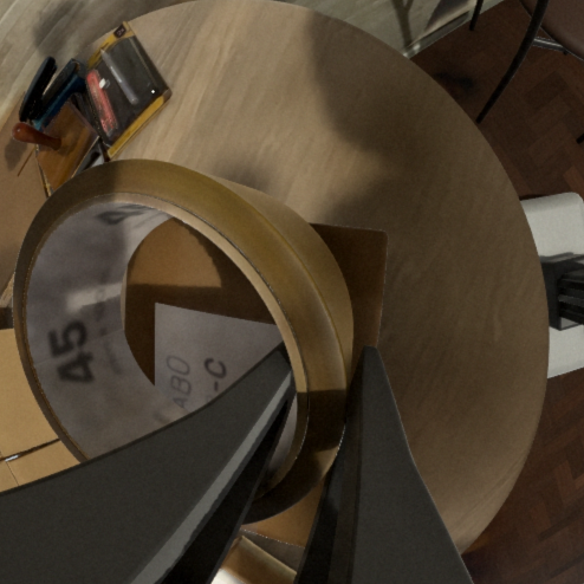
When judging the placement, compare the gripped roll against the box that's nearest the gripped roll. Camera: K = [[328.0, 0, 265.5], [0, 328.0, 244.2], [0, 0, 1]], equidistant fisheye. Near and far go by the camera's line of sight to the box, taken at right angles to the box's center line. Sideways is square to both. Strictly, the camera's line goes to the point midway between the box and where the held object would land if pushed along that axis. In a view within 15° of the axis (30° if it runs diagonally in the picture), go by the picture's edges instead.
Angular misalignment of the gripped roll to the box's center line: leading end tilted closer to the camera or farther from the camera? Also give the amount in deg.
1° farther
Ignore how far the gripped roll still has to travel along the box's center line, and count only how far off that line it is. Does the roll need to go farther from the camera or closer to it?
Farther from the camera, by 25.4 mm.
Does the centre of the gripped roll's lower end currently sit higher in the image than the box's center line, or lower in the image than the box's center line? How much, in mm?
27.3 mm higher
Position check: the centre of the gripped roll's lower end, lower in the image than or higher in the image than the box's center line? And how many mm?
27.3 mm higher
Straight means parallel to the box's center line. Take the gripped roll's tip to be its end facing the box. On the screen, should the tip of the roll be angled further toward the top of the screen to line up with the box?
No
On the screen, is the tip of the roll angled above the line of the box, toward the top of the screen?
Yes
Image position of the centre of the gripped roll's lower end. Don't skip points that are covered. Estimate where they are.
(208, 324)
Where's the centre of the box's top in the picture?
(220, 404)
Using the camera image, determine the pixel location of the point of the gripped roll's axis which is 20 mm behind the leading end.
(178, 344)
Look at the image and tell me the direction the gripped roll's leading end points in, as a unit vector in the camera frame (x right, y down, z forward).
[0.27, -0.06, 0.96]
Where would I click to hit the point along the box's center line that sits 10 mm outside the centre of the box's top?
(207, 414)
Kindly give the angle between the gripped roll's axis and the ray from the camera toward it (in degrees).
31
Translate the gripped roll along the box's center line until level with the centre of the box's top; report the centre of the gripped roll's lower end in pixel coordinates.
(229, 317)
